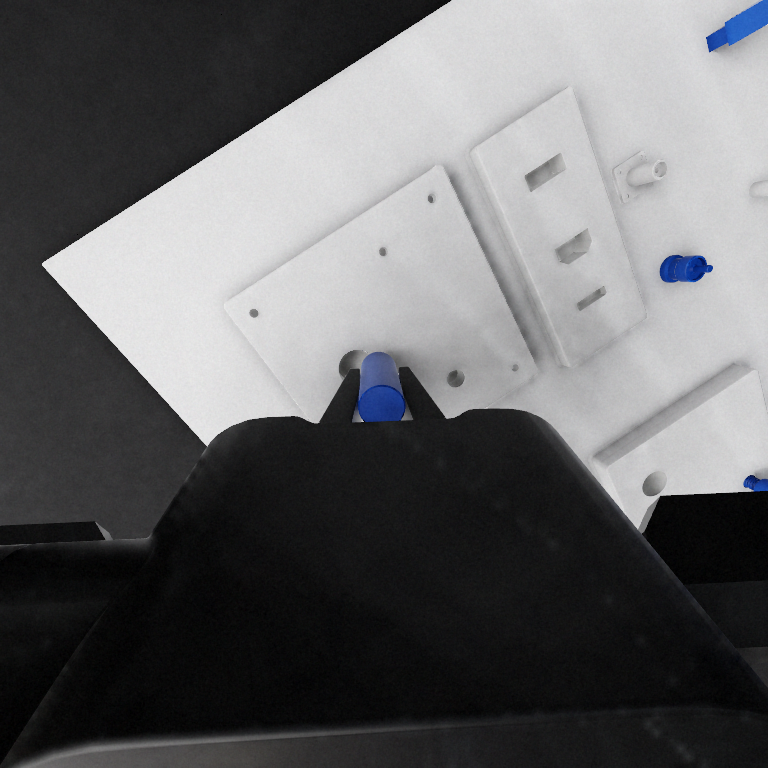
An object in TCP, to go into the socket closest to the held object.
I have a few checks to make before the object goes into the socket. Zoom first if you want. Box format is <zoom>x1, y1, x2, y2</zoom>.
<zoom>300, 310, 450, 460</zoom>
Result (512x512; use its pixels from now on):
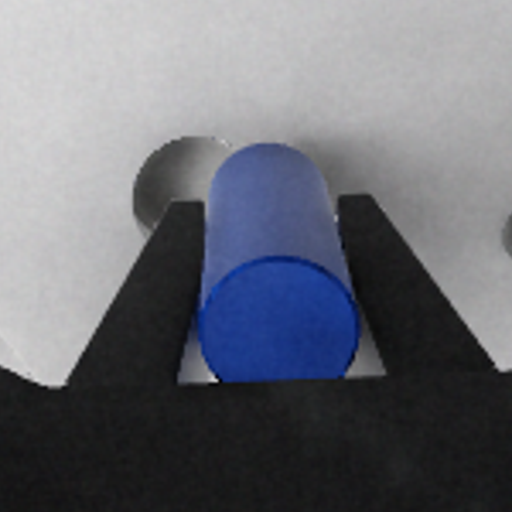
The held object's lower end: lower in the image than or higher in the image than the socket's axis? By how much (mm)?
higher, 0.6 mm
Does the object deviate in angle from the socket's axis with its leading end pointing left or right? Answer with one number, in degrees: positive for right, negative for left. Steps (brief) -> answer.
Leading end at (268, 199)
30 mm back along its center line: (274, 272)
If it were straight, that would be at (316, 264)
The difference has a component of 41.8 px left
At about 8.72 px/mm, that's 41.8 / 8.72 = 4.8 mm
Its tail end leans asin(4.8 / 30) = 9° that way, so its leading end points right
Answer: 9
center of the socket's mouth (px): (196, 198)
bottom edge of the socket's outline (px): (197, 259)
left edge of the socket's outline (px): (132, 201)
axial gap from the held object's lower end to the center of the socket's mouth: 4.7 mm
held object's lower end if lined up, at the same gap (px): (201, 207)
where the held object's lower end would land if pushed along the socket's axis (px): (261, 191)
